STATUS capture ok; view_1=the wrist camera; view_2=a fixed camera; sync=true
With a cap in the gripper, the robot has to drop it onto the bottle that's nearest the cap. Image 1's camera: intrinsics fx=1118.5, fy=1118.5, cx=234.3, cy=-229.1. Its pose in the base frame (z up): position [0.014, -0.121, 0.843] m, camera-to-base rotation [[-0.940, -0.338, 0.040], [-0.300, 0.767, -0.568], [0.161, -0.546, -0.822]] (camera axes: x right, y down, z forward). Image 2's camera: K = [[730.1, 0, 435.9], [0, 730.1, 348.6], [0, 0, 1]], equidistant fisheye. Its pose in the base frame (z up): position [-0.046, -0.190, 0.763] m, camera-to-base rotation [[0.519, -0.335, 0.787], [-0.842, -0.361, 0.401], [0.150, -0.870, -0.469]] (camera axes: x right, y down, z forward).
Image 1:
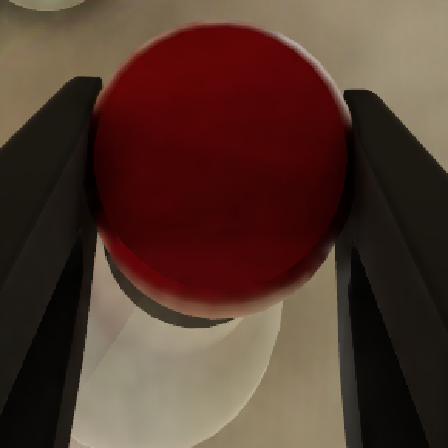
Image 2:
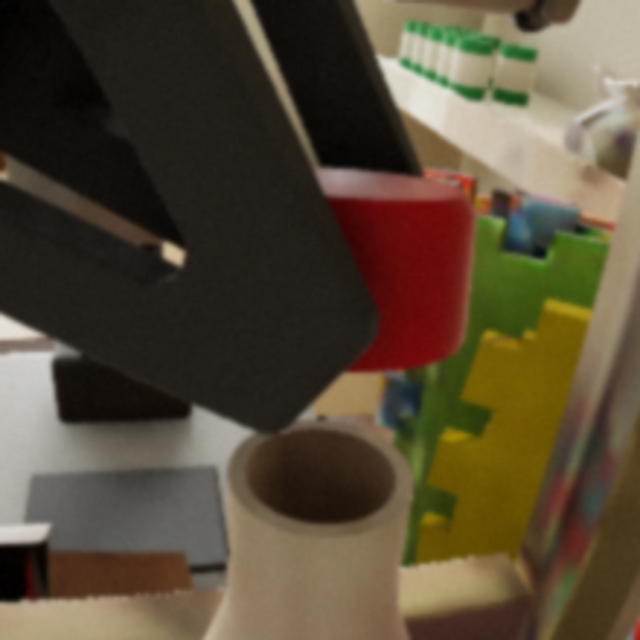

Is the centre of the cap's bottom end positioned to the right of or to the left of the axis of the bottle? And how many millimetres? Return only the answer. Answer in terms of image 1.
0 mm

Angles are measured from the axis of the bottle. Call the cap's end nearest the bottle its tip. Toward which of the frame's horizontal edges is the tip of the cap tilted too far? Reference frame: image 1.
Toward the top edge

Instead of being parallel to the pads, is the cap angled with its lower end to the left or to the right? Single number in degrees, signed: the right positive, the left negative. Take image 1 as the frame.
0

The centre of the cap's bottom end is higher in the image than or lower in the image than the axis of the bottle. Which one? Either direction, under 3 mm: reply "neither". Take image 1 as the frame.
neither

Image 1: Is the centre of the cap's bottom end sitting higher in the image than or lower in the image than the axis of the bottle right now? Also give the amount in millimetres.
0 mm
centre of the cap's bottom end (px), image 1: (219, 178)
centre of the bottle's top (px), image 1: (196, 223)
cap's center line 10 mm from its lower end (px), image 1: (220, 160)
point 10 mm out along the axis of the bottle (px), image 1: (208, 203)
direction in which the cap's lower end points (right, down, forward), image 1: [-0.02, 0.48, 0.87]
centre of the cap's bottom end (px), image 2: (338, 325)
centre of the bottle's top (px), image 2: (320, 472)
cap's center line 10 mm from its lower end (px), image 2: (345, 226)
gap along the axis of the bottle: 19 mm
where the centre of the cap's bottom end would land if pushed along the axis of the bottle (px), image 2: (325, 473)
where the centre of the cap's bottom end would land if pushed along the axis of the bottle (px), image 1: (194, 219)

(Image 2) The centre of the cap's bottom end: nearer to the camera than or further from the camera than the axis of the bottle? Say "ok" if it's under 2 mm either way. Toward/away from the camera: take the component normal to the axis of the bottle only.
ok
